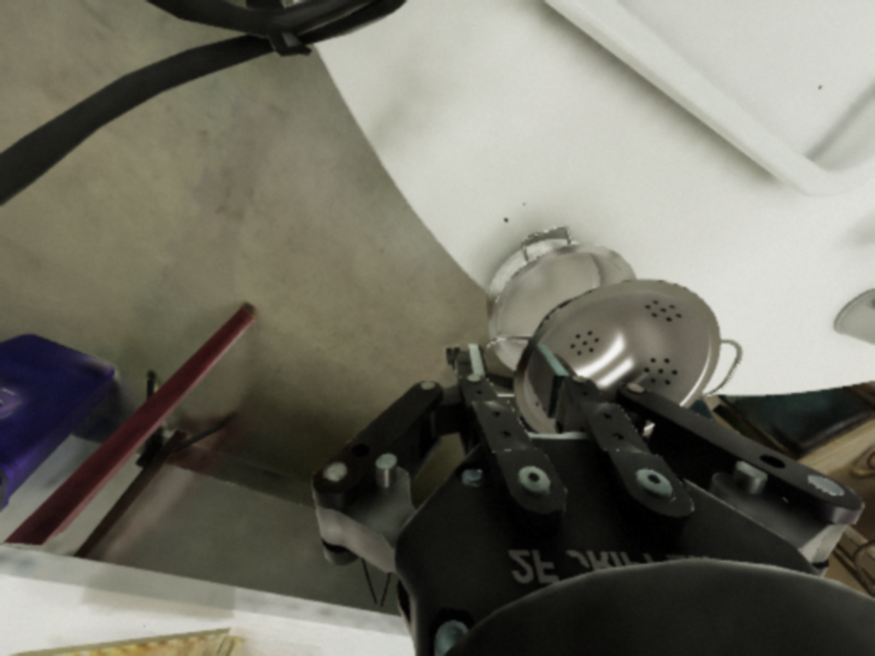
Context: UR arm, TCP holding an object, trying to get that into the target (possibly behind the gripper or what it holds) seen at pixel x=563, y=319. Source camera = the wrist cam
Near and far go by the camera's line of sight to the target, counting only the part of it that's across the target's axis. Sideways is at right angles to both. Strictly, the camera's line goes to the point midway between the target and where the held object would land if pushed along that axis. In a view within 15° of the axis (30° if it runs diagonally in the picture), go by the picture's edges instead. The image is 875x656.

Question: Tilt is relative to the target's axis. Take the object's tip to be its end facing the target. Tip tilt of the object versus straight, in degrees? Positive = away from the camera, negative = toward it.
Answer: +6°

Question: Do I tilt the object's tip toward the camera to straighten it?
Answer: Yes.

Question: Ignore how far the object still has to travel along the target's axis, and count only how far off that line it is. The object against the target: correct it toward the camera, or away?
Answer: toward the camera

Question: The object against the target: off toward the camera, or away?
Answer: away

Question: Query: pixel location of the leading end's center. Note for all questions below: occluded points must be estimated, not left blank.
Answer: (579, 337)

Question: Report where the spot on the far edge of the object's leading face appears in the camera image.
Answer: (604, 364)

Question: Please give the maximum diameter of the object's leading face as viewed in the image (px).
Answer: 97

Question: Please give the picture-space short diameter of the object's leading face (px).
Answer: 75

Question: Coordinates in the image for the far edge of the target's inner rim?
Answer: (596, 356)

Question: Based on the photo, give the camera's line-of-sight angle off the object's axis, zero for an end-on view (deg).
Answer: 37

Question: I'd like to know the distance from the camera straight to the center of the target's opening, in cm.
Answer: 22.0 cm

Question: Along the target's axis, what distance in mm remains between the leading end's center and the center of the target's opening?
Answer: 18 mm

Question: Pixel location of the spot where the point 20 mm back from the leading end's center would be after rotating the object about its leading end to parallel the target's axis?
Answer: (596, 356)

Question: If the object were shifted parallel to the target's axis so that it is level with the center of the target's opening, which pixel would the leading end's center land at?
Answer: (566, 323)
